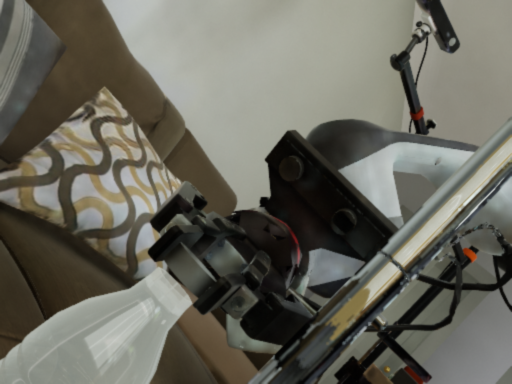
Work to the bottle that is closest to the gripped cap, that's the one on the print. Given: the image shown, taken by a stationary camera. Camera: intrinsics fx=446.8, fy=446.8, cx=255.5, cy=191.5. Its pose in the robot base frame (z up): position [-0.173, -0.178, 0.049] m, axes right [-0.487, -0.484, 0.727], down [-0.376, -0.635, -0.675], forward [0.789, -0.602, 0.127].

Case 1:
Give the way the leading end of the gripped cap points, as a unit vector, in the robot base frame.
[0.00, 0.01, -1.00]
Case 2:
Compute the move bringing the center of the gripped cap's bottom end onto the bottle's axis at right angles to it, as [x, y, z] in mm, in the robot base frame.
[-12.7, 9.9, 0.0]
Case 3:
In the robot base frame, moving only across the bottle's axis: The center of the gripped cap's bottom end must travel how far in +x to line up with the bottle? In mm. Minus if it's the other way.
-12.7
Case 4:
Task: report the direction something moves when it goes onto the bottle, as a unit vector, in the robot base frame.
[0.00, 0.00, -1.00]
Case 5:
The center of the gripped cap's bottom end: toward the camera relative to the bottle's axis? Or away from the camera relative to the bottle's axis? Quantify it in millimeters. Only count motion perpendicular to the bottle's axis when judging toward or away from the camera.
Can't tell exactly from this view: probably between 7.0 mm away and 22.0 mm away. I'd look again from closer, or from another side.
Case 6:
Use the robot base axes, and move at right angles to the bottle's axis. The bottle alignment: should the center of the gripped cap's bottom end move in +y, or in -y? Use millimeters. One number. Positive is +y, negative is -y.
9.9
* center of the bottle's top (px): (175,285)
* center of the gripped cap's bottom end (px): (182,278)
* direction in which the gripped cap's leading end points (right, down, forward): [-0.73, 0.67, -0.14]
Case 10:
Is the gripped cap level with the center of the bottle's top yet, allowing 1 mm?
no
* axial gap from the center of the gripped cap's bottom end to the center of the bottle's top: 2.8 mm
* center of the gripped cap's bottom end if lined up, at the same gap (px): (179,281)
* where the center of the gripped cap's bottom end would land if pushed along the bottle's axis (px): (178,281)
